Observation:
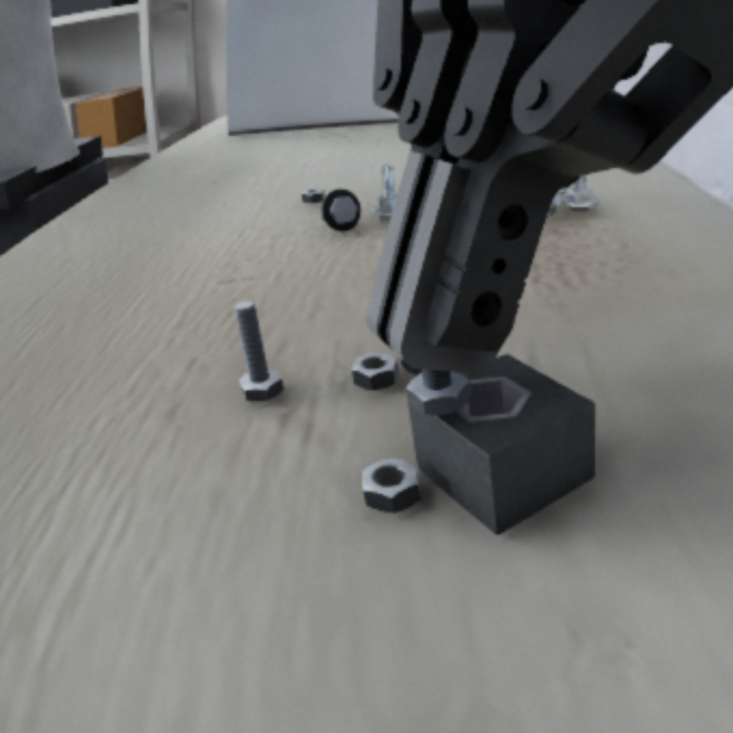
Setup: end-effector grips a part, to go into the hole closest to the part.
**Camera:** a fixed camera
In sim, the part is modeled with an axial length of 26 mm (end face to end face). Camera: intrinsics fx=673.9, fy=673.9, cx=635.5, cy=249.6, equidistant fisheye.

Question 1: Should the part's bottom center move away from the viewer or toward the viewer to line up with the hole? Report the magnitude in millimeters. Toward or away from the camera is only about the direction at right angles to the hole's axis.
away, 2 mm
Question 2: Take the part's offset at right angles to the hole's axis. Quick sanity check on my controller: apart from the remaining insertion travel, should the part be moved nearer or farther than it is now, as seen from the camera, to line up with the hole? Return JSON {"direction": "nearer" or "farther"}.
{"direction": "farther"}
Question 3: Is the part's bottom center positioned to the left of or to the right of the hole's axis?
left
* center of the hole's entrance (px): (487, 397)
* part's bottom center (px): (440, 400)
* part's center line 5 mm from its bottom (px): (437, 379)
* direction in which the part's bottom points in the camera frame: [-0.02, 0.95, 0.32]
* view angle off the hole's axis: 58 degrees
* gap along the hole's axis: 2 mm
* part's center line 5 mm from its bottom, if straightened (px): (437, 379)
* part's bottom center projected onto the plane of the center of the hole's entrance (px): (440, 407)
